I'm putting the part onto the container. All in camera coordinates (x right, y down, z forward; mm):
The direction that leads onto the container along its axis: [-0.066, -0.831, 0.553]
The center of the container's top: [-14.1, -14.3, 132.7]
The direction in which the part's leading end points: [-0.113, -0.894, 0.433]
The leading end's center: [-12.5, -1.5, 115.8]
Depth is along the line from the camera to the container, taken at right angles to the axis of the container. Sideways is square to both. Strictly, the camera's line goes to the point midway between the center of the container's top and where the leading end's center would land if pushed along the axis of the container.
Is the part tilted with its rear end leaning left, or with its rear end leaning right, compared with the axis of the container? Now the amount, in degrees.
3° right
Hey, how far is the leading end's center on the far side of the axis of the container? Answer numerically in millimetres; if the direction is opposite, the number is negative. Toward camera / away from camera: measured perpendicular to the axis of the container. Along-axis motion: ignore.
-7.0
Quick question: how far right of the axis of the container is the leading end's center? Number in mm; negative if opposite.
-0.3
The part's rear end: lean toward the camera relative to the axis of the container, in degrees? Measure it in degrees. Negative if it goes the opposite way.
-7
